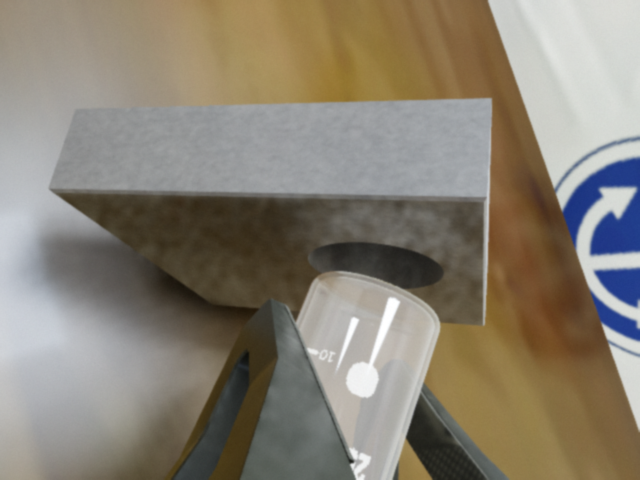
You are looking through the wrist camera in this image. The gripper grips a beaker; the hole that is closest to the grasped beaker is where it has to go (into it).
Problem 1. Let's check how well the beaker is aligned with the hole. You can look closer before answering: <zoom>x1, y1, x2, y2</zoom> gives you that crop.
<zoom>270, 170, 580, 480</zoom>
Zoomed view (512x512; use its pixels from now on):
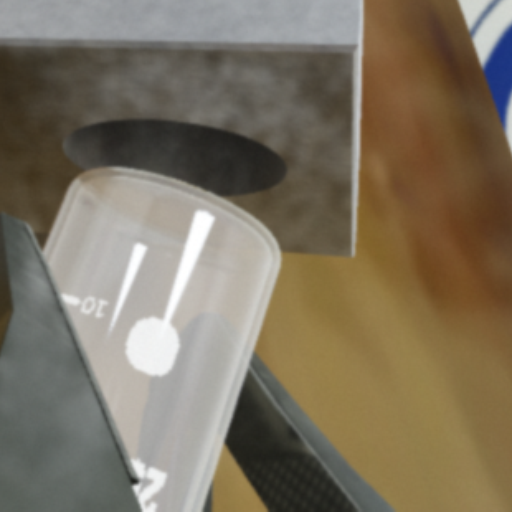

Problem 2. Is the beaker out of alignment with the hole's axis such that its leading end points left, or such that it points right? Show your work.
Leading end at (179, 208)
20 mm back along its center line: (132, 338)
If it were straight, that would be at (163, 346)
The difference has a component of 32.4 px left
At about 7.25 px/mm, that's 32.4 / 7.25 = 4.5 mm
Its rear end leans asin(4.5 / 20) = 13° that way, so its leading end points right
Answer: right

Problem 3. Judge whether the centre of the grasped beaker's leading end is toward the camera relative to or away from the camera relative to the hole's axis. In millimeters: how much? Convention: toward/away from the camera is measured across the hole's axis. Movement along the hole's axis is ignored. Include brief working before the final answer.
Leading end at (179, 208), hole at (173, 161)
Gap along the axis ≈ 7.8 mm
Pushed straight in, it lands at (185, 158)
Its miss has a component of 5.1 px toward the camera
Scale that way ≈ 2.19 px/mm
Offset = 5.1 / 2.19 = 2.3 mm
Answer: toward, 2.3 mm
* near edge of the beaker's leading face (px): (183, 176)
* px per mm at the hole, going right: 6.7
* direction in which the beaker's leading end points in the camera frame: [0.36, -0.88, 0.32]
